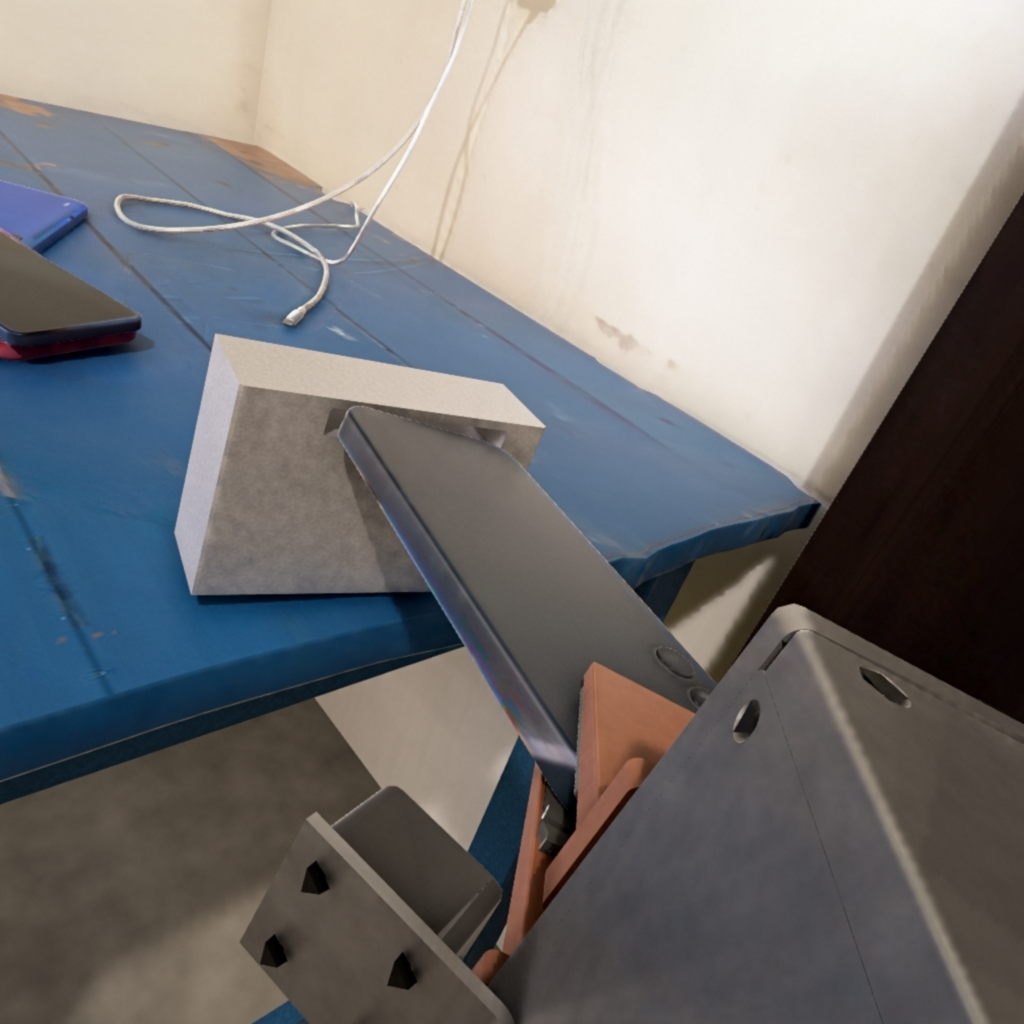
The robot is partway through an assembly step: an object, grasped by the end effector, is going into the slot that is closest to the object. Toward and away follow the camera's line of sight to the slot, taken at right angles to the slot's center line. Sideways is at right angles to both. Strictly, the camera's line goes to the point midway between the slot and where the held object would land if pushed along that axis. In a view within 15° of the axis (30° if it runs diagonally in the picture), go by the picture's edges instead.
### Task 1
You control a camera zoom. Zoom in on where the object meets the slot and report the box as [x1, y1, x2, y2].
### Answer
[170, 200, 650, 680]
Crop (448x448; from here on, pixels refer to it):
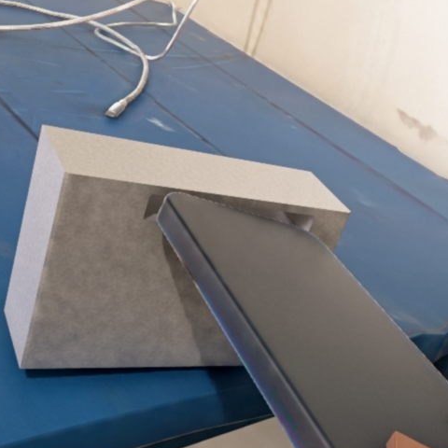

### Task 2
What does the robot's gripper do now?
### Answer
Twist the object 8° counterclockwise, as seen from its rear end. Then guide it straight in.
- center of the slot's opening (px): (234, 217)
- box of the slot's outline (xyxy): [142, 193, 314, 237]
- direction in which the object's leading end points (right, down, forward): [-0.46, -0.56, 0.69]
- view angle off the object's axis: 38°
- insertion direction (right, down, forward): [-0.46, -0.56, 0.69]
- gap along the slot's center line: 2.5 mm
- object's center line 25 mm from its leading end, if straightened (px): (261, 252)
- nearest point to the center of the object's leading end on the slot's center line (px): (236, 220)
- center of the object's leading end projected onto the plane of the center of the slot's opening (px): (234, 217)
